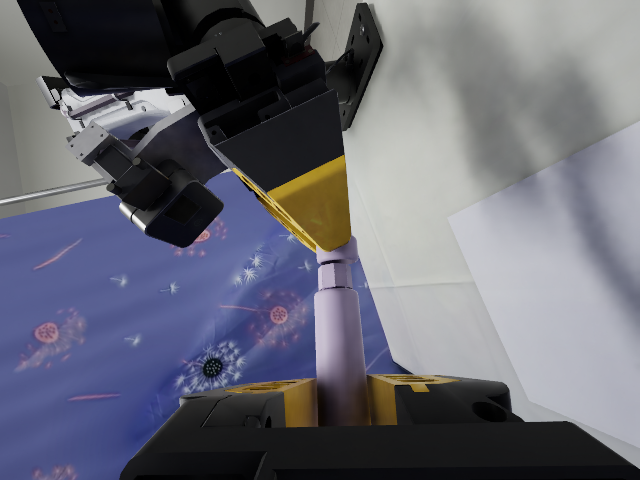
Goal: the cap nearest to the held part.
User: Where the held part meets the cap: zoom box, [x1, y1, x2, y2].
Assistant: [240, 240, 410, 410]
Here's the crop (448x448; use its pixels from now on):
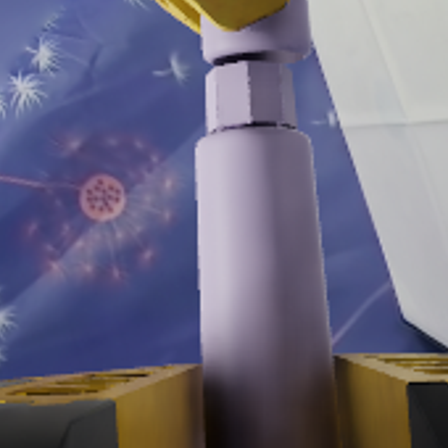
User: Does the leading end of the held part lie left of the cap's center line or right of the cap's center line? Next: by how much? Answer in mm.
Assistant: Left, 2.1 mm
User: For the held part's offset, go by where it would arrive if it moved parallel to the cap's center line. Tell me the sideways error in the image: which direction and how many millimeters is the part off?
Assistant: Left, 2.1 mm
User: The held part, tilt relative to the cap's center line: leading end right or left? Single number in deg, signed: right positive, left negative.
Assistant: 0
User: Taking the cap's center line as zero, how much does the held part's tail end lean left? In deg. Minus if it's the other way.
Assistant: 0
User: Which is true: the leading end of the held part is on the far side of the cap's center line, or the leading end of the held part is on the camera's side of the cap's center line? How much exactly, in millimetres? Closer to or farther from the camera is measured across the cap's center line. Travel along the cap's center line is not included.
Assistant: Hard to tell from this view: somewhere between 5.0 mm to the camera's side and 8.0 mm to the far side. I'd look again from closer, or from another side.
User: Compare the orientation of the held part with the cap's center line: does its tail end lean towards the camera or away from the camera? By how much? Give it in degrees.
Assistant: Towards, 8°
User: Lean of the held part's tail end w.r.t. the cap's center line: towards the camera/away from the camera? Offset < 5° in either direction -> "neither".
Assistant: Towards
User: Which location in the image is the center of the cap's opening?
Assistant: (258, 59)
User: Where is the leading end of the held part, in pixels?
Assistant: (248, 74)
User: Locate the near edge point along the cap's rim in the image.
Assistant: (257, 51)
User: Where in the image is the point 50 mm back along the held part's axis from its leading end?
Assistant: (267, 365)
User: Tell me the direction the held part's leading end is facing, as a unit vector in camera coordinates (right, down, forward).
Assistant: [-0.04, -0.92, 0.40]
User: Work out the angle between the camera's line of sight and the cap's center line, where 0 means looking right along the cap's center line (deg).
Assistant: 80°
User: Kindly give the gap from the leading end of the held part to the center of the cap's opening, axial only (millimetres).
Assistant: 2.8 mm
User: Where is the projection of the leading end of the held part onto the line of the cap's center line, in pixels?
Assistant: (259, 73)
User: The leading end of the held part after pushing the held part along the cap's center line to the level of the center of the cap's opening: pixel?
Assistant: (247, 60)
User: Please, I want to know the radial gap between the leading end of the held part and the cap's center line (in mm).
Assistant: 2.1 mm
